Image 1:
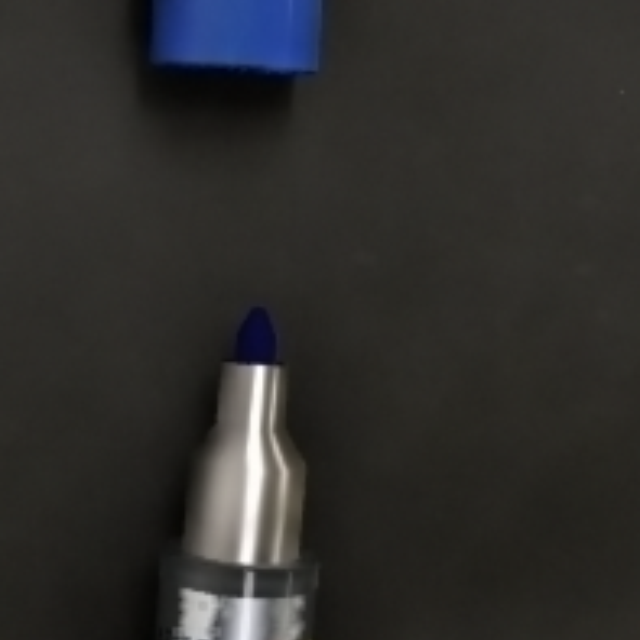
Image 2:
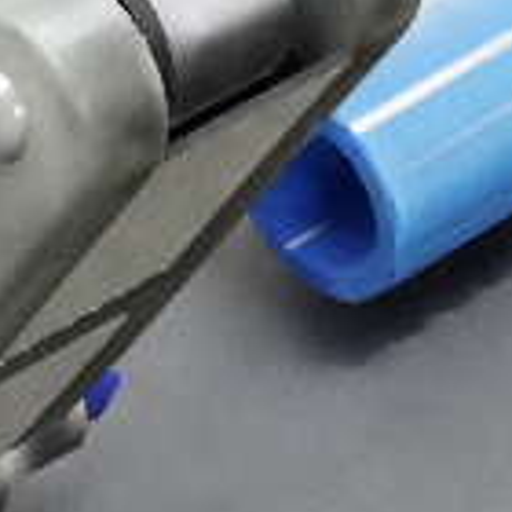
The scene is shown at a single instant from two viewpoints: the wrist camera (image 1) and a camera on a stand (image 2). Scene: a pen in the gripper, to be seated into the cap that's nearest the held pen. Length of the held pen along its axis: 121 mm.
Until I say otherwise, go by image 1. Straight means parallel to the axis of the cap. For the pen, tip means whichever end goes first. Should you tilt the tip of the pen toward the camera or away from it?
toward

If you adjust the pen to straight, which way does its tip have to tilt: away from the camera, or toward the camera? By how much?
Toward the camera, 6 degrees

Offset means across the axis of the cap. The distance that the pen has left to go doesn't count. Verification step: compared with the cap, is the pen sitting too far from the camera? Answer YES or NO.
YES

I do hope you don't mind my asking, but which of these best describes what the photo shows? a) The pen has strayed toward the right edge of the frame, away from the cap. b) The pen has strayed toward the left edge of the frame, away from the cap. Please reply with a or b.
a

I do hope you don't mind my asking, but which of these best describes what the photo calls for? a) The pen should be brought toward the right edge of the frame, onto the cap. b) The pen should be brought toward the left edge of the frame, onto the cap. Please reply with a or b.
b
